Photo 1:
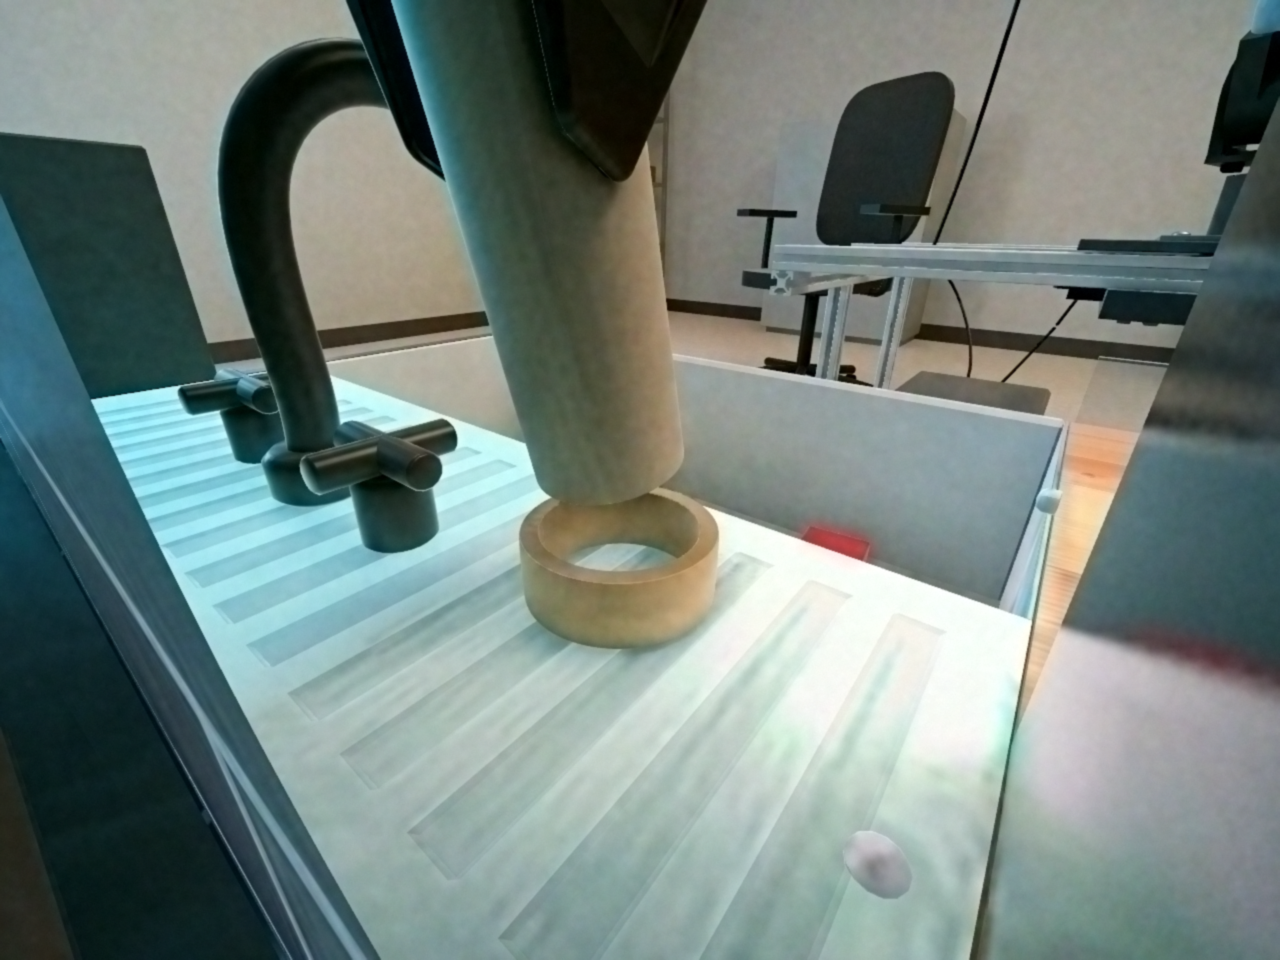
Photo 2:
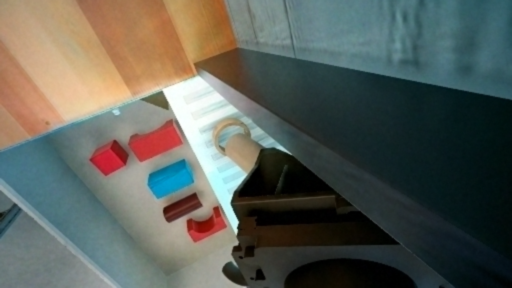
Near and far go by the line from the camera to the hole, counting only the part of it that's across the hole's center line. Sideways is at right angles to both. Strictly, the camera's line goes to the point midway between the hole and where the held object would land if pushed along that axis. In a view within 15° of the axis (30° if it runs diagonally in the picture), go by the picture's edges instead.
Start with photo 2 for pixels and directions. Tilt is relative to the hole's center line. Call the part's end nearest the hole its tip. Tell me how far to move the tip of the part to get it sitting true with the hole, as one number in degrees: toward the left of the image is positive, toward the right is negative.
-12°
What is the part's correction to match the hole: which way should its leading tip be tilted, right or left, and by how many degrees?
Right, 12 degrees
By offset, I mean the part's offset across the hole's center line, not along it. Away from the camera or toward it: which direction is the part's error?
Away from the camera.
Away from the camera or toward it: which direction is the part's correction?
Toward the camera.
